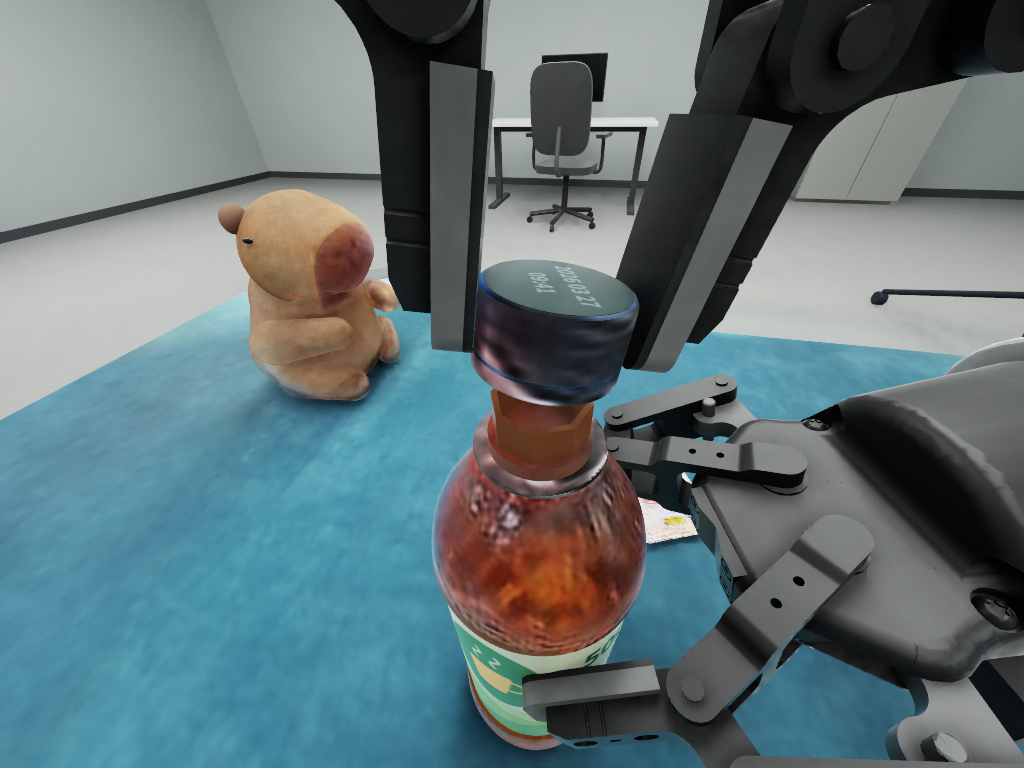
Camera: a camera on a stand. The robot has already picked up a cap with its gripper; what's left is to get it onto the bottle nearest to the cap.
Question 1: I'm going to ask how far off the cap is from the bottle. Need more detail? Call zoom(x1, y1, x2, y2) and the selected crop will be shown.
zoom(380, 200, 670, 490)
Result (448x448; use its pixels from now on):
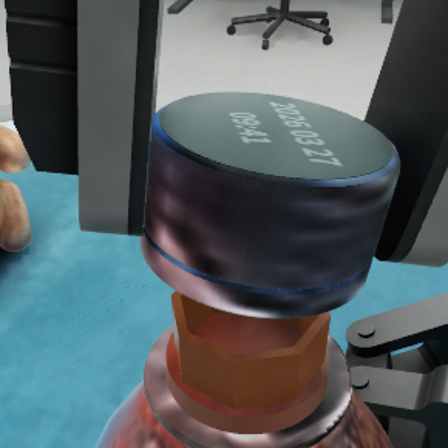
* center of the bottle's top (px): (248, 304)
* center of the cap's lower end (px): (253, 248)
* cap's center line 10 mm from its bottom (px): (266, 175)
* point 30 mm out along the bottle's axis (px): (256, 100)
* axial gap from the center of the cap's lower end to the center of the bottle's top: 12.4 mm
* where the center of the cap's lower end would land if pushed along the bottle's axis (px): (250, 321)
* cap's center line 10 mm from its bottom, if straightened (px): (256, 177)
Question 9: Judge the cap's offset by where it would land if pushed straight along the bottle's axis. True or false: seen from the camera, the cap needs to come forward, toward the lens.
False
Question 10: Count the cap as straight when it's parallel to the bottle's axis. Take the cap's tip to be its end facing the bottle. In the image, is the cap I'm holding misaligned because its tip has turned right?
No
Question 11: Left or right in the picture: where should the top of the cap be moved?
Left
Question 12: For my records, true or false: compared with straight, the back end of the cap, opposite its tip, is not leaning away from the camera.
False
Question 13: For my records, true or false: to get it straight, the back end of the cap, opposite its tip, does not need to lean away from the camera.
True
